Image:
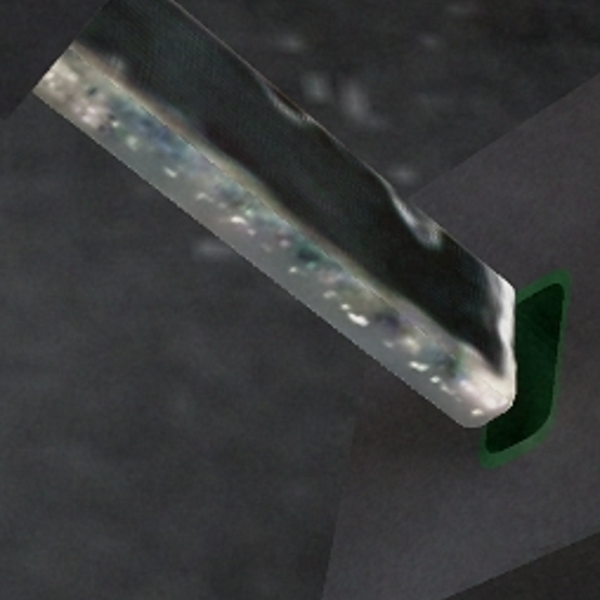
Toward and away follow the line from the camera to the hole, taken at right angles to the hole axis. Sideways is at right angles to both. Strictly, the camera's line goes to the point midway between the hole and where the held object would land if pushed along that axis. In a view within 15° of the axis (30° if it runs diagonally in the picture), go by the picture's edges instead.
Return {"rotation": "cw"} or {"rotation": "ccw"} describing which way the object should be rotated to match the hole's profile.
{"rotation": "cw"}
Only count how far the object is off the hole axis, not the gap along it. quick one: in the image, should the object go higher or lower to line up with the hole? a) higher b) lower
a
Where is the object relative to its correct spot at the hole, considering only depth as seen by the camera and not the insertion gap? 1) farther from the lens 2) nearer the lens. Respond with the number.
1
